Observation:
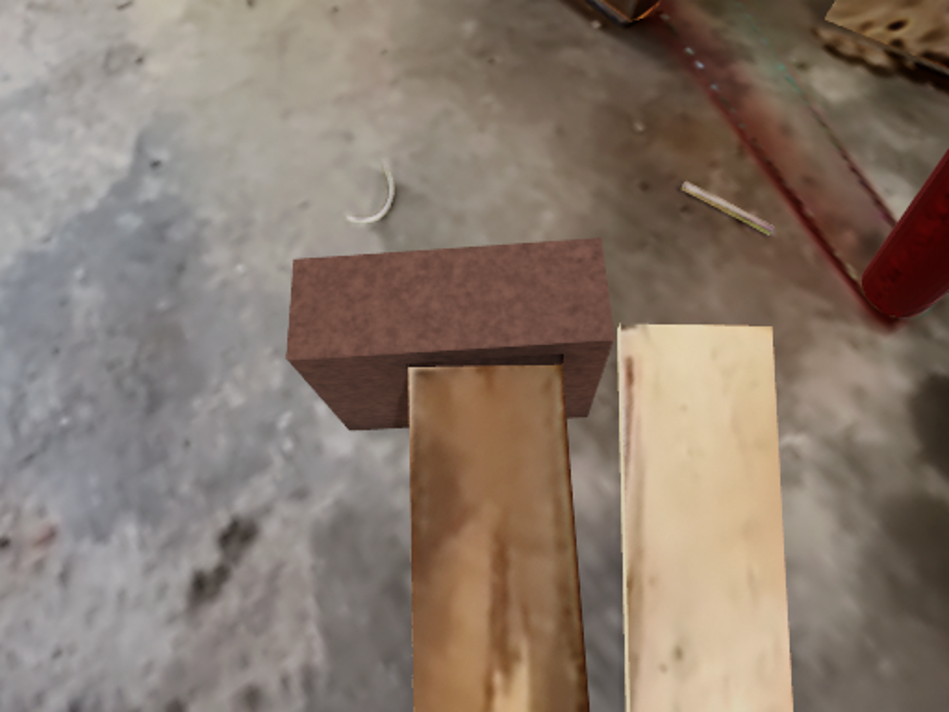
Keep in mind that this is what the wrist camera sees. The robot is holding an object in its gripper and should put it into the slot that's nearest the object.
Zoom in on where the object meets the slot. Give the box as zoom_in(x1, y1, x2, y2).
zoom_in(220, 152, 780, 712)
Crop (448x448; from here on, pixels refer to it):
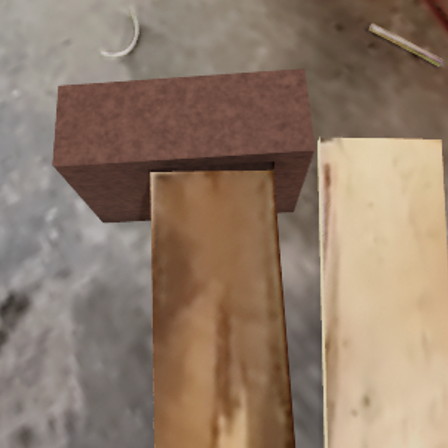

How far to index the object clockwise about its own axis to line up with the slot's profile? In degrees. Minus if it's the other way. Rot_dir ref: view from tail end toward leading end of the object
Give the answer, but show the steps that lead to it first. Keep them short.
Across its leading end, its midline runs from (151, 175) to (272, 171)
Matched to the slot, that would run from (151, 176) to (272, 169)
So it's rolled about 3° clockwise
Answer: -3

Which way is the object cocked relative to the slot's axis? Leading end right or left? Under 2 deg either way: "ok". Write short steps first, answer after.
Leading end at (211, 173)
50 mm back along its center line: (218, 313)
If it were straight, that would be at (219, 313)
The difference has a component of 0.9 px left
At about 3.02 px/mm, that's 0.9 / 3.02 = 0.3 mm
Its tail end leans asin(0.3 / 50) = 0° that way
Answer: ok

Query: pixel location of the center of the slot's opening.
(211, 169)

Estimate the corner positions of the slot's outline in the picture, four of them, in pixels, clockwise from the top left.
(147, 169), (275, 161), (273, 170), (151, 178)

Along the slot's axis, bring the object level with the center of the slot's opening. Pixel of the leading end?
(211, 171)
